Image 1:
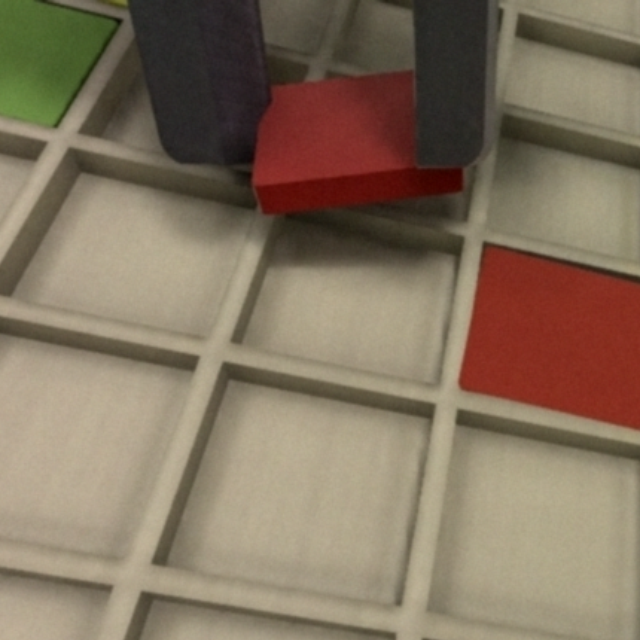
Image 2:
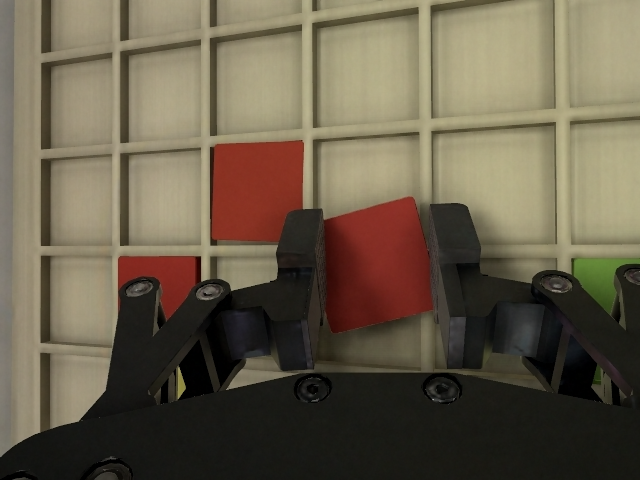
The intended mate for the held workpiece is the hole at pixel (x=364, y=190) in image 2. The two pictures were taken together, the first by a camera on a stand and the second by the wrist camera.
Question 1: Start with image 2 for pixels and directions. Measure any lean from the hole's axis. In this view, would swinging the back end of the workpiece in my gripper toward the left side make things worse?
No

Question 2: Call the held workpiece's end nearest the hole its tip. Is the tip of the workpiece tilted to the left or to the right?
The tip is tilted to the left.

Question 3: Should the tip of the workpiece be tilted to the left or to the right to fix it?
The tip should be tilted to the right.

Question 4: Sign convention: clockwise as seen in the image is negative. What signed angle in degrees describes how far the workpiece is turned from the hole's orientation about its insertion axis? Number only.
14

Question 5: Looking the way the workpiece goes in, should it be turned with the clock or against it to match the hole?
With it

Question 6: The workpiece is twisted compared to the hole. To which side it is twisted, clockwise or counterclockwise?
Counterclockwise

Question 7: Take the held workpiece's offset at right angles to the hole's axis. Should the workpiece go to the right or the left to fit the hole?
It should go to the left.

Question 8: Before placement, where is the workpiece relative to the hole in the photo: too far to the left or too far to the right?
It's too far to the right.

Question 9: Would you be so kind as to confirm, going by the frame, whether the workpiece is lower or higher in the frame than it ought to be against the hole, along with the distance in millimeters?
Lower, 17.7 mm

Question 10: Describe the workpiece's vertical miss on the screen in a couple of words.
Too far down

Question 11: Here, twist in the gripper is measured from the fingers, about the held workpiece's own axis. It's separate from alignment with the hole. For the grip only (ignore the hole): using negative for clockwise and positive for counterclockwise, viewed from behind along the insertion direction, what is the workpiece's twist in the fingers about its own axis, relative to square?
13°

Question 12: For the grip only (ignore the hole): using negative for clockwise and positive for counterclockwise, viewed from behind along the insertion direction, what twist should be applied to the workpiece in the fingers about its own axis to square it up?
-13°

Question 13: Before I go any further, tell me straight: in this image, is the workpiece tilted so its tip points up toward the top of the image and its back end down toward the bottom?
Yes

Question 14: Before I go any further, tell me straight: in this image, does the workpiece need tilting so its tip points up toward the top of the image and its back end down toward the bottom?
No
